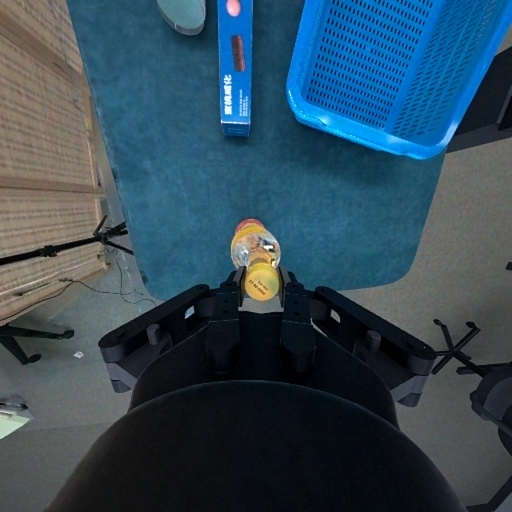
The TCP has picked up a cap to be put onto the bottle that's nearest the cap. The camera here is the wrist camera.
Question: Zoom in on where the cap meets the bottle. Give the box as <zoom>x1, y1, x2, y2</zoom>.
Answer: <zoom>220, 220, 320, 320</zoom>
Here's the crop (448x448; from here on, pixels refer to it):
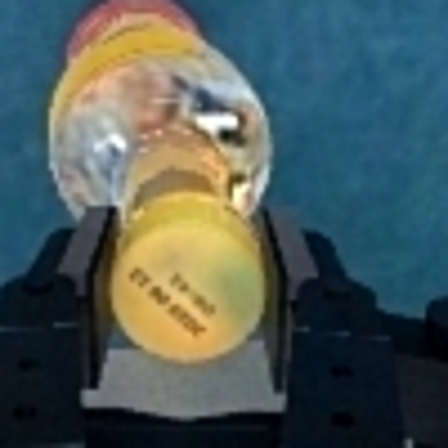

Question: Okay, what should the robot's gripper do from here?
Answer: Swing the cap's tail end 7 degrees right, pivoting on its leading end. Move the cap 2.8 mm toward the camera. Then push it straight on.
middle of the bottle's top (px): (176, 211)
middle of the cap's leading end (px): (188, 258)
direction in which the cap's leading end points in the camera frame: [0.05, -0.30, 0.95]
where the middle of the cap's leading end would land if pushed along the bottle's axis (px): (178, 222)
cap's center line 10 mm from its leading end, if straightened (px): (193, 280)
